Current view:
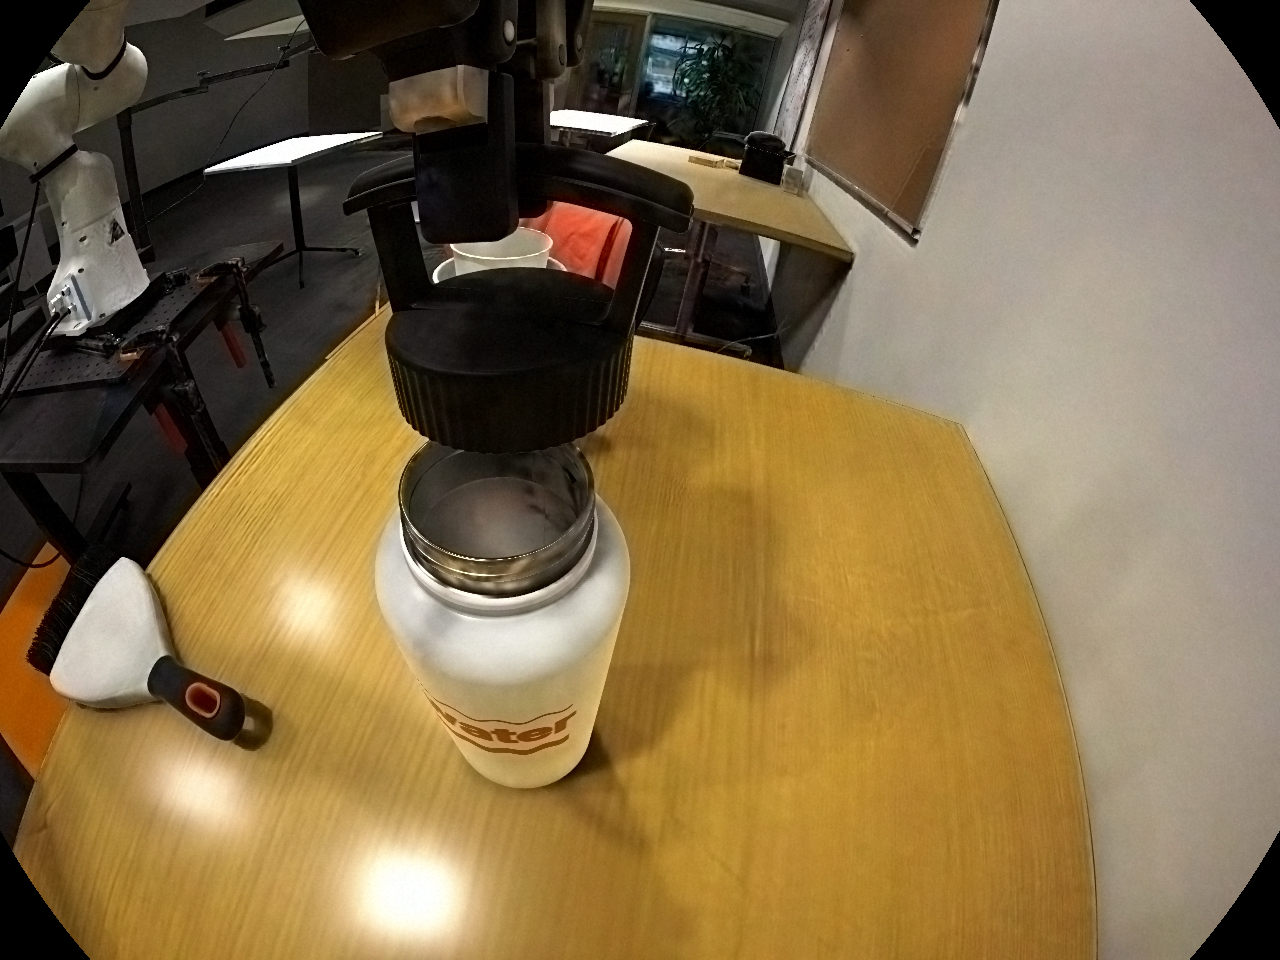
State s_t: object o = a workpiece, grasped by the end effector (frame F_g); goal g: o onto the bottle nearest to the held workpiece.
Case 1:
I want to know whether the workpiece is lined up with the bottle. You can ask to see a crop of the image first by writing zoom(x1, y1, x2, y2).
zoom(210, 170, 790, 750)
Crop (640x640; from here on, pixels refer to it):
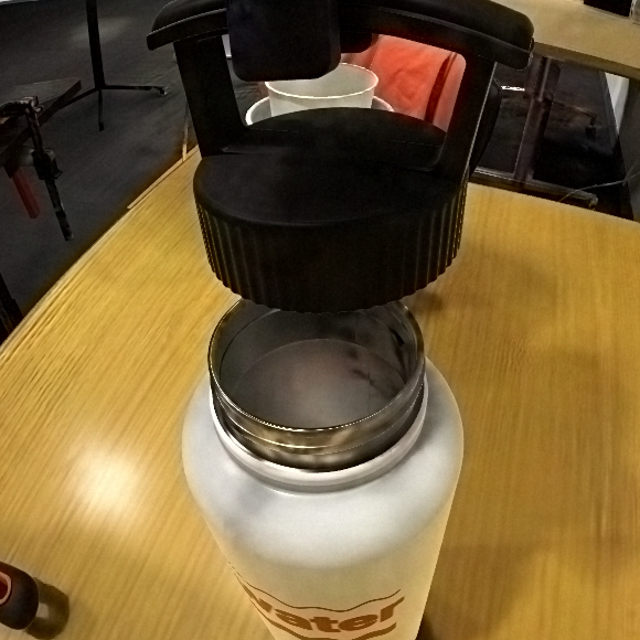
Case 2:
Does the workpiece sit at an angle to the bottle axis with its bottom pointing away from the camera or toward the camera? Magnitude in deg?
Toward, 1°
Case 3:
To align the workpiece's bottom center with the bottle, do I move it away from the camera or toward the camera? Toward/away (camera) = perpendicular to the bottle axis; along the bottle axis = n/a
Toward
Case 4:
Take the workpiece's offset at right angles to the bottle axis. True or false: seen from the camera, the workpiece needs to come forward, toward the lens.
True
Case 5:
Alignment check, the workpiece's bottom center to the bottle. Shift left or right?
Left
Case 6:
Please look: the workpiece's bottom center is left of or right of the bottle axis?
Right
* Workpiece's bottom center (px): (333, 232)
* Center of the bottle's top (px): (314, 341)
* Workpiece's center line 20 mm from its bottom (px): (330, 164)
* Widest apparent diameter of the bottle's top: 219 px
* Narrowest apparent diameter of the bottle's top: 161 px
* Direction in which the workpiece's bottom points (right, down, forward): [-0.10, 0.71, 0.69]
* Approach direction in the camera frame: [-0.15, 0.70, 0.70]
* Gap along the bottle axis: 20.7 mm
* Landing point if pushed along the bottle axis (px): (334, 291)
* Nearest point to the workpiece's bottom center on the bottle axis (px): (311, 280)
